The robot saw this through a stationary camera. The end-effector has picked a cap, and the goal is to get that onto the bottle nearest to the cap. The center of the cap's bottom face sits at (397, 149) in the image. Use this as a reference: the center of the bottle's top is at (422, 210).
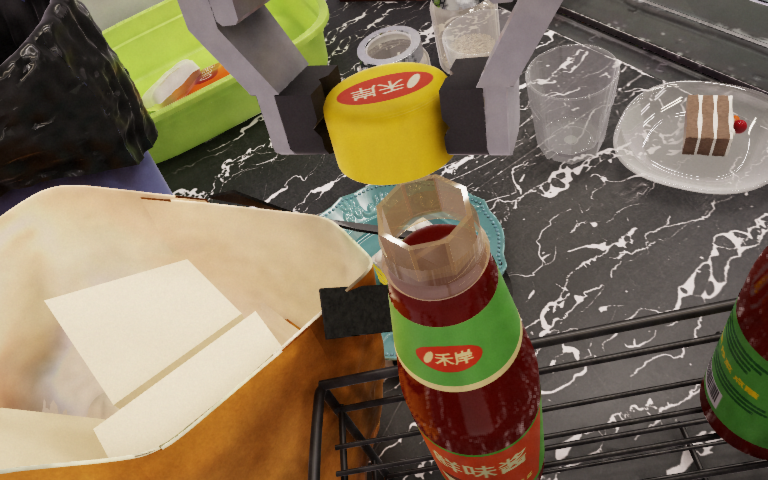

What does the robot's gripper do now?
Swing the cap's back end 4° to the left and 10° toward the viewer, pivoting on its bottom. Move the cap 1.9 mm to the right and 11.8 mm toward the viewer. Then push it straight on.

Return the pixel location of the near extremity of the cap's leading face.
(407, 183)

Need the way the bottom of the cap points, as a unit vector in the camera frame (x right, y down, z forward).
[0.19, 0.75, 0.64]

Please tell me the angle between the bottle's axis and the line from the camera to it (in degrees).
42

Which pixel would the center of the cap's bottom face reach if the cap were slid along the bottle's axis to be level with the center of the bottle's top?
(406, 181)
